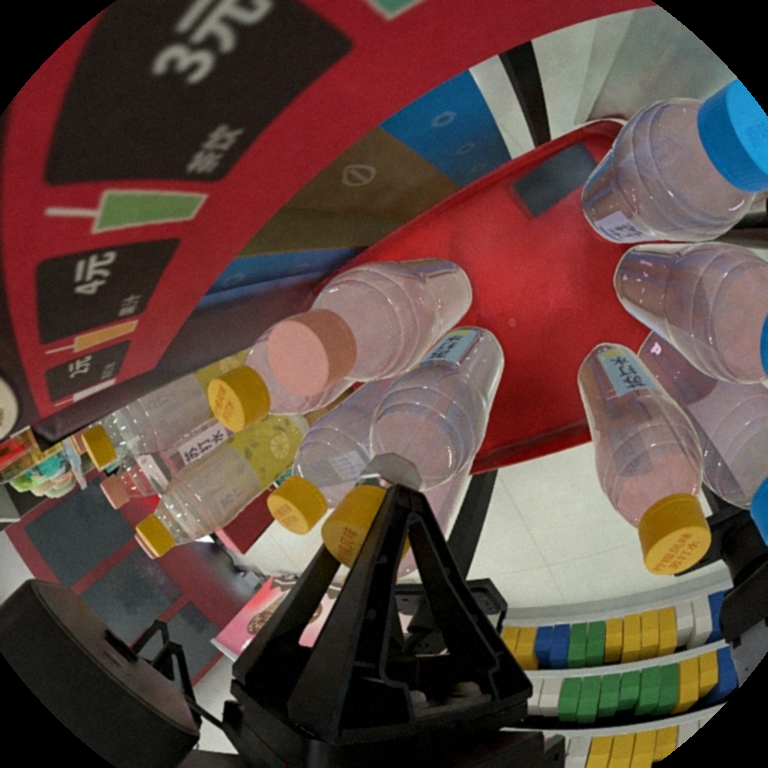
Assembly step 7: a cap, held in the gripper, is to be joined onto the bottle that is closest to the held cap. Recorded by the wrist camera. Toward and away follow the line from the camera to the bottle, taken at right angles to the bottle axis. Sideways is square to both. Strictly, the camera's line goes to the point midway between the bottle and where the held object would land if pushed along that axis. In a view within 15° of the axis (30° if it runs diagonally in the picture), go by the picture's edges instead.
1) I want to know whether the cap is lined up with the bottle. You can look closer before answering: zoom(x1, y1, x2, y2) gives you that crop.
zoom(350, 460, 490, 600)
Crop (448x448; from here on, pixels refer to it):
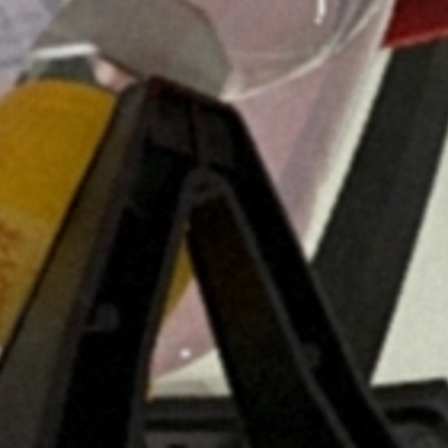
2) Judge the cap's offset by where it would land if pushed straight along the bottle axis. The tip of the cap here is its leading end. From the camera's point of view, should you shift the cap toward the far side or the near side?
The far side
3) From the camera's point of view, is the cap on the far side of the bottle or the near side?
The near side
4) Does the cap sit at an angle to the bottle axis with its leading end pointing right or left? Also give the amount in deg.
Right, 1 degree
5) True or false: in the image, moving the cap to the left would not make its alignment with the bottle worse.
True
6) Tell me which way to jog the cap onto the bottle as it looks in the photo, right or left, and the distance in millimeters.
Left, 4.4 millimeters
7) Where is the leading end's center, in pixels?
(97, 183)
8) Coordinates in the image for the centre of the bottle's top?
(96, 121)
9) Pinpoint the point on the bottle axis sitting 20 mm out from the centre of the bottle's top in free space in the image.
(21, 227)
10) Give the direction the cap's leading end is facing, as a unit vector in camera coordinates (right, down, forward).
[0.44, -0.36, 0.82]
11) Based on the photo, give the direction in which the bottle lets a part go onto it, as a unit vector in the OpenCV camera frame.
[0.43, -0.38, 0.82]
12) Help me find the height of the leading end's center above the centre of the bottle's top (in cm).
1.11 cm
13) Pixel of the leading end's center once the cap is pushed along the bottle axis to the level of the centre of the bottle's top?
(135, 125)
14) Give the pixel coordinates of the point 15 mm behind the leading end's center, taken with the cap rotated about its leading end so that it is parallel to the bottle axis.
(37, 272)
